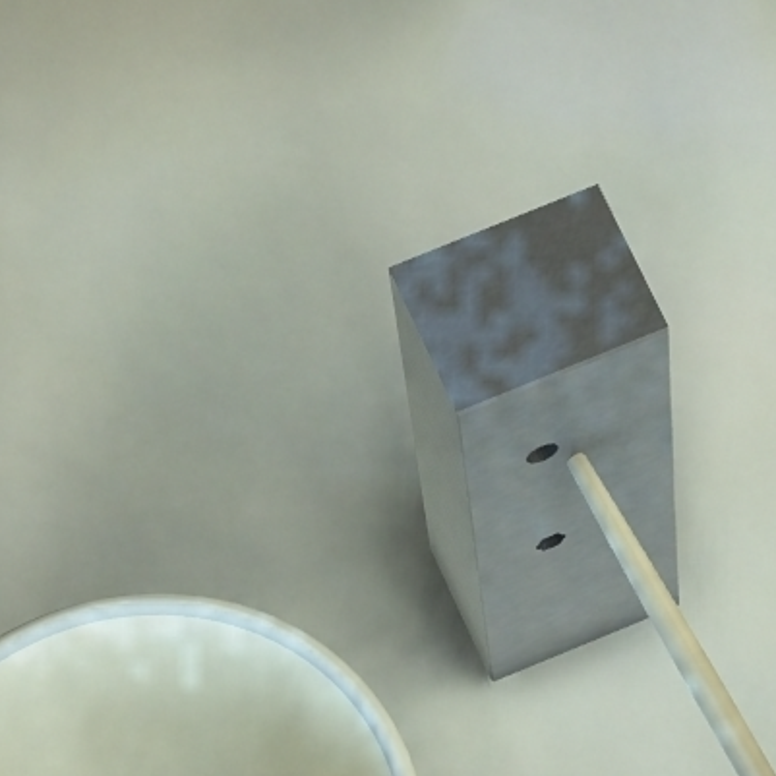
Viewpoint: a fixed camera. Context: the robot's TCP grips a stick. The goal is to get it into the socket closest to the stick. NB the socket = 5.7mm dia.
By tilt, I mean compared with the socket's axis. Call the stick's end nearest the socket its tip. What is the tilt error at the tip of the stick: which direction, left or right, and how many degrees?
Left, 4°

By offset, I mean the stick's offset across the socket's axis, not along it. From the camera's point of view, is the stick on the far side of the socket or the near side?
The far side

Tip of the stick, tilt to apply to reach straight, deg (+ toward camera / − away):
5°

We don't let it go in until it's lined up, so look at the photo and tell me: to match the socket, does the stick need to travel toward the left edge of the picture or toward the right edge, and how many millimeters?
Toward the left edge, 4.5 mm
